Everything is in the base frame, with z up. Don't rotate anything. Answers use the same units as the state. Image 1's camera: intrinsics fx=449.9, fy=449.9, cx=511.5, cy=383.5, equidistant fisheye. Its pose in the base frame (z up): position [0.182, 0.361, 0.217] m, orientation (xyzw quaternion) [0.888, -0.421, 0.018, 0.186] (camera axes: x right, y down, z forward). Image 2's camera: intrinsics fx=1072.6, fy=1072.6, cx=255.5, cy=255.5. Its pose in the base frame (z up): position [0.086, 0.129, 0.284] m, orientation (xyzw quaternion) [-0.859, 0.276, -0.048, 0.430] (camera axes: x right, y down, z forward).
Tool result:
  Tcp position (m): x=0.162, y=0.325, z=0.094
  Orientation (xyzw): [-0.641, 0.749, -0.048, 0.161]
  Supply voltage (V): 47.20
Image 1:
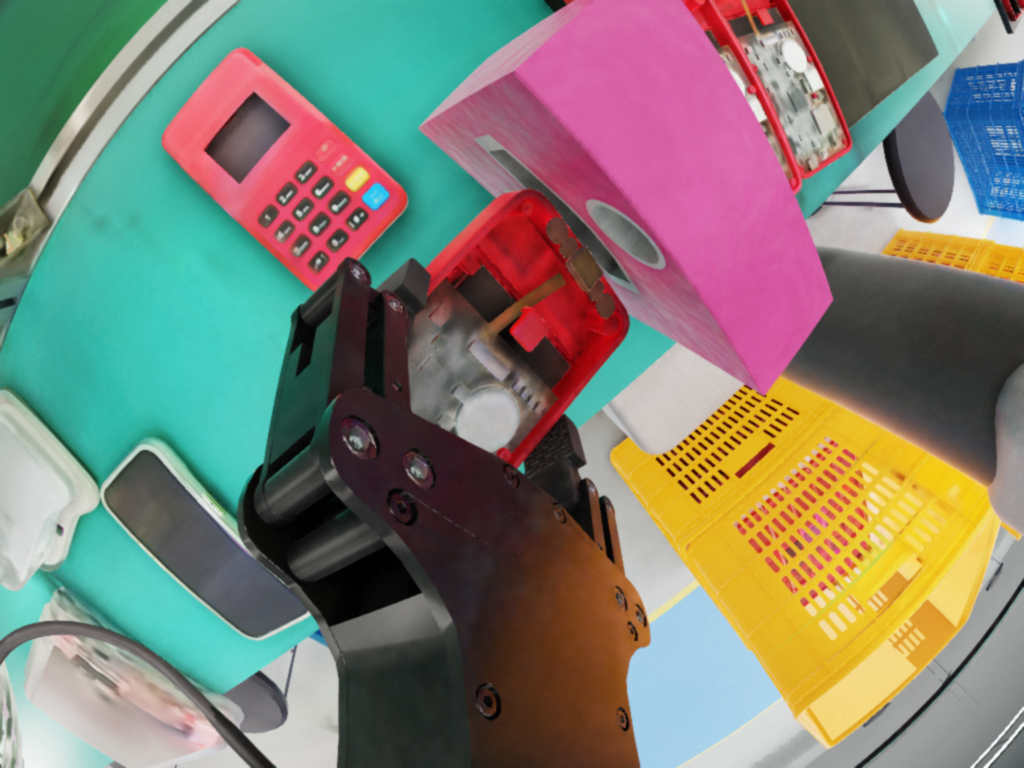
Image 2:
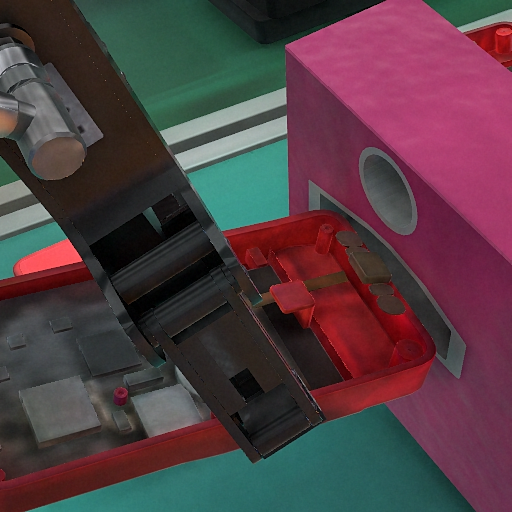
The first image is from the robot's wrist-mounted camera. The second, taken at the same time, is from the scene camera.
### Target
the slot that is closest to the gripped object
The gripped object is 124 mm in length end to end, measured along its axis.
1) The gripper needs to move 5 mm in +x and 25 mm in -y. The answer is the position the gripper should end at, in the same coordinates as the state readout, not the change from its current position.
x=0.167, y=0.300, z=0.094

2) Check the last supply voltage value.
47.20 V
